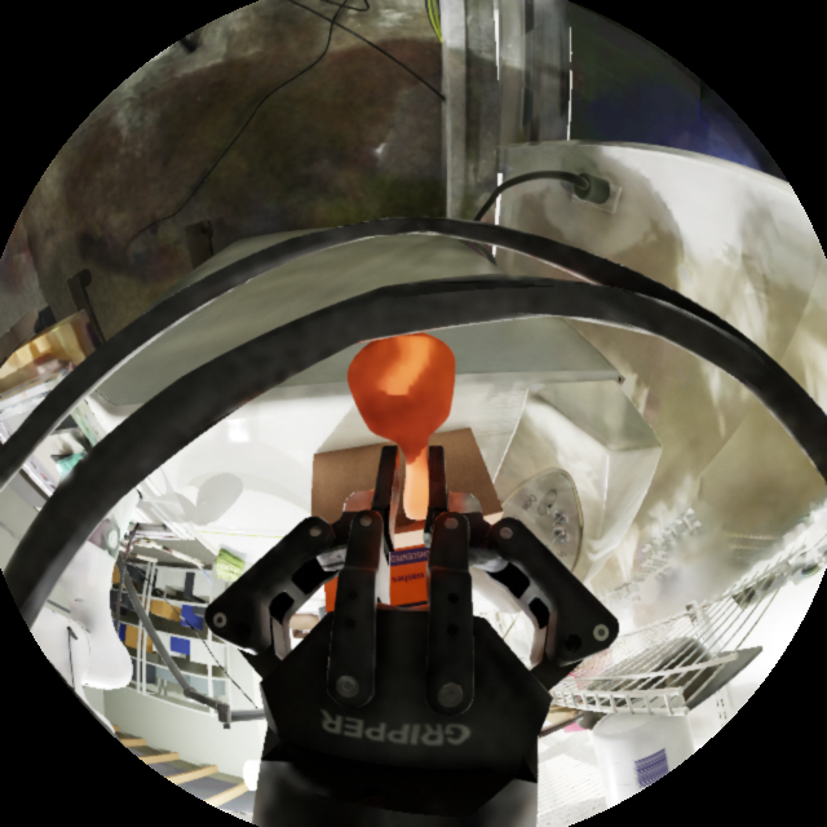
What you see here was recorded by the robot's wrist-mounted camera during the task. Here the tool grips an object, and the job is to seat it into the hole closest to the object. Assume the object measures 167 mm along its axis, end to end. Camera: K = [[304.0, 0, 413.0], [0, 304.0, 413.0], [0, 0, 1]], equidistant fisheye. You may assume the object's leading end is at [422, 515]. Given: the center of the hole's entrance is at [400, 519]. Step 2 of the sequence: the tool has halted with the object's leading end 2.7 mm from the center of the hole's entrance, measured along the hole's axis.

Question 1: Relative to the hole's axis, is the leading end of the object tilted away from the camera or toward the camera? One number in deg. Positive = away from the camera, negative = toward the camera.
9
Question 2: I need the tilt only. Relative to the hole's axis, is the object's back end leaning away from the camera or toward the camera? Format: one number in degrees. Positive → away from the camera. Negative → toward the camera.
-9
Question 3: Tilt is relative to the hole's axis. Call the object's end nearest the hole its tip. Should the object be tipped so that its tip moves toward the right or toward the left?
Its tip should move toward the left.
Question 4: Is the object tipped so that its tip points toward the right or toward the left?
Its tip points toward the right.
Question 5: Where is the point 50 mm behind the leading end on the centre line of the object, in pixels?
[418, 491]
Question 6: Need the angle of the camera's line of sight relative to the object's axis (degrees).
17°
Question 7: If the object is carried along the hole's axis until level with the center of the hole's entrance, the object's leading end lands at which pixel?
[422, 517]
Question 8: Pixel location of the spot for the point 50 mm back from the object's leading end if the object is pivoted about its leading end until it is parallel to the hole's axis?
[418, 479]
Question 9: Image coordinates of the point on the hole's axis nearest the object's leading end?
[400, 518]
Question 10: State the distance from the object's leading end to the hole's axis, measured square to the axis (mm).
16.4 mm
